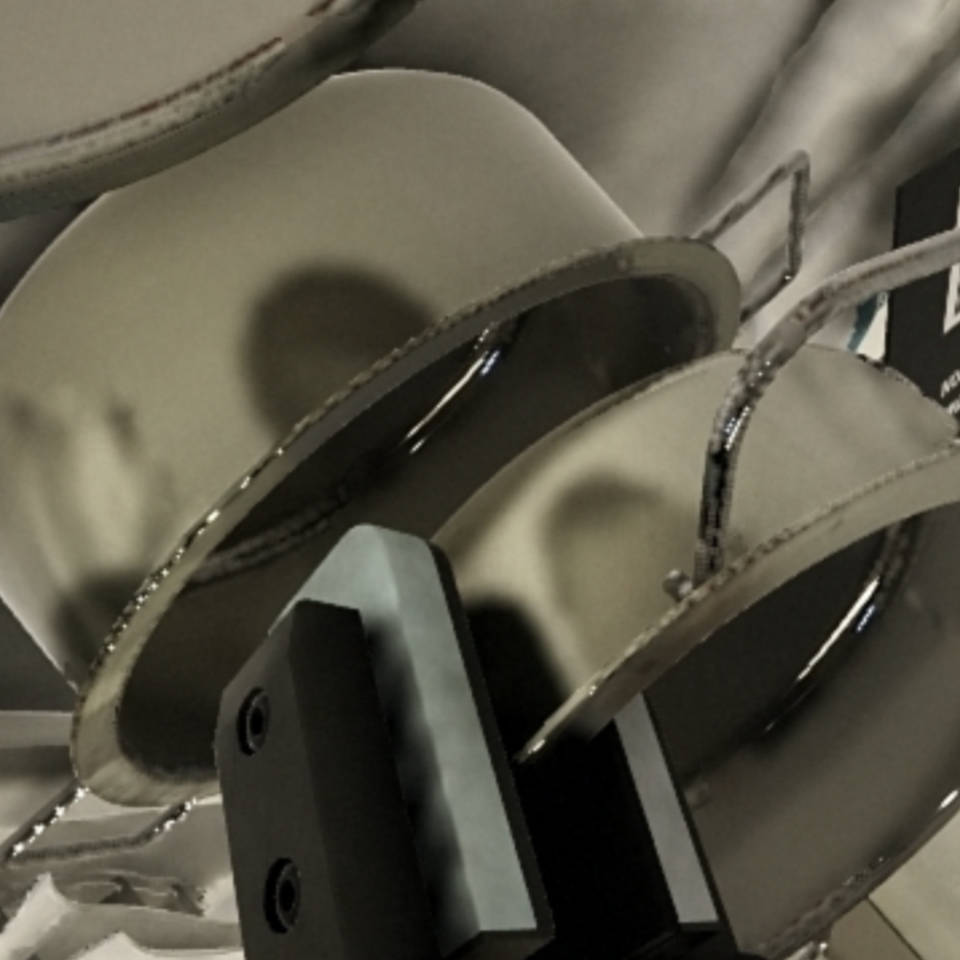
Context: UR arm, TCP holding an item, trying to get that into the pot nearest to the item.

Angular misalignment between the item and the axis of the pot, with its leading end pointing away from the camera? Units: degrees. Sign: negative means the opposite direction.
23
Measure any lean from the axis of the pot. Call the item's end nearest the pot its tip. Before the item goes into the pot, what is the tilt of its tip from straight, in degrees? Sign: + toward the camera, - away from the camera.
-23°
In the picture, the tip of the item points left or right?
right
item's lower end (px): (643, 638)
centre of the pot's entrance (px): (448, 554)
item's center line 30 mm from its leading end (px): (788, 810)
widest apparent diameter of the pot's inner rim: 735 px
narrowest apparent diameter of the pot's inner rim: 242 px
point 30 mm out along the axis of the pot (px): (596, 728)
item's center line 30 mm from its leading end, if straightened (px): (799, 818)
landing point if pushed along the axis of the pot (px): (516, 491)
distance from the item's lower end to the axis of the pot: 12.1 mm
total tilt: 23°
